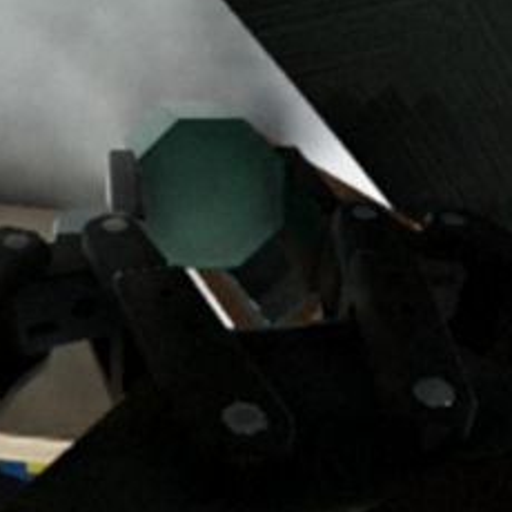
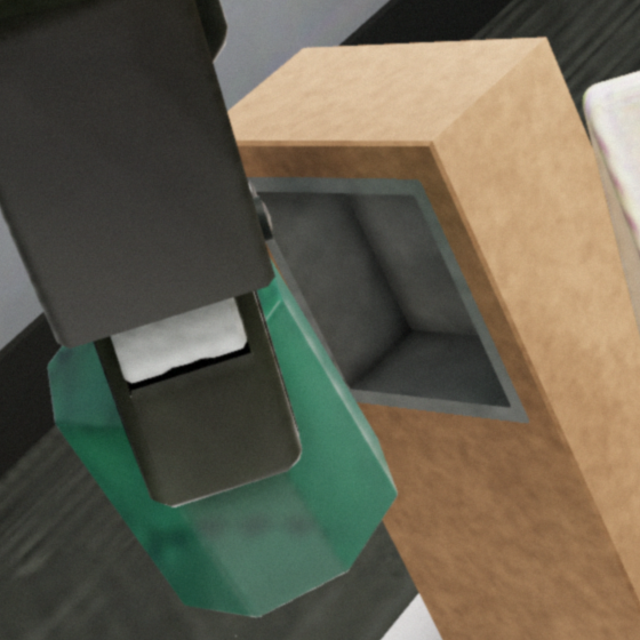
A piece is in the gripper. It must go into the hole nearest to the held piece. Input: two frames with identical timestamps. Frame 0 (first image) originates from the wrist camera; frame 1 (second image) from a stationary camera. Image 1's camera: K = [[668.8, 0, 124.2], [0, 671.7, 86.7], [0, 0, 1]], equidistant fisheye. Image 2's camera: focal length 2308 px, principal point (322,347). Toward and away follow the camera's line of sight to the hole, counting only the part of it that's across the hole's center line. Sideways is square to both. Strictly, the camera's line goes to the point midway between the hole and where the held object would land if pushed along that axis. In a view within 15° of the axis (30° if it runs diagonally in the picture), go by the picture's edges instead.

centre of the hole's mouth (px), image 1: (294,253)
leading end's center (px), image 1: (244,223)
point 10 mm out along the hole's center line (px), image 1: (277,231)
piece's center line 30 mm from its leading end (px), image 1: (169,147)
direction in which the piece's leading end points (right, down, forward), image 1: [0.69, 0.71, 0.11]
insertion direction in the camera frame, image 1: [0.61, 0.76, 0.23]
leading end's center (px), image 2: (285,342)
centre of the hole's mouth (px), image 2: (379,297)
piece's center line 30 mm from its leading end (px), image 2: (180,483)
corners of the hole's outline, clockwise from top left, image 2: (250,190), (414,194), (512,407), (348,388)
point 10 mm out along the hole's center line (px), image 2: (341,333)
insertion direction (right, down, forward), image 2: [0.62, -0.59, 0.51]
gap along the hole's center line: 2.50 cm
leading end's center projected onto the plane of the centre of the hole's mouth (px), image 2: (385,250)
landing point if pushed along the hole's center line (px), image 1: (290,281)
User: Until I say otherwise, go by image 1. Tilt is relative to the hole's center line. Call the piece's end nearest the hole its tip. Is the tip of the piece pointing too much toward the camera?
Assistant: Yes
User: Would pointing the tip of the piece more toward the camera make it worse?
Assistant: Yes
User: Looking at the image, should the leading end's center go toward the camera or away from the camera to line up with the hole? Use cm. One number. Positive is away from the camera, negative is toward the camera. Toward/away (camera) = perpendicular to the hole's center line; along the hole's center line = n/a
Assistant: 1.02
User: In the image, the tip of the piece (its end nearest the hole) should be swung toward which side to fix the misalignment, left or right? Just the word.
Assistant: left
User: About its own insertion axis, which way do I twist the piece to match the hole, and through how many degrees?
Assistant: Counterclockwise, through 2.7 degrees.
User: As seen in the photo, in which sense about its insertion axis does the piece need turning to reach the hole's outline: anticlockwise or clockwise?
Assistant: anticlockwise
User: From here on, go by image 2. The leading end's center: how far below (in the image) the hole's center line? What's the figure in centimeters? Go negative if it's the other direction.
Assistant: -0.49
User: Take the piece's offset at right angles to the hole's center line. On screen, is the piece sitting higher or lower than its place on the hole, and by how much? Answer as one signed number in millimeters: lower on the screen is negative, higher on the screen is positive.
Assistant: +4.9 mm
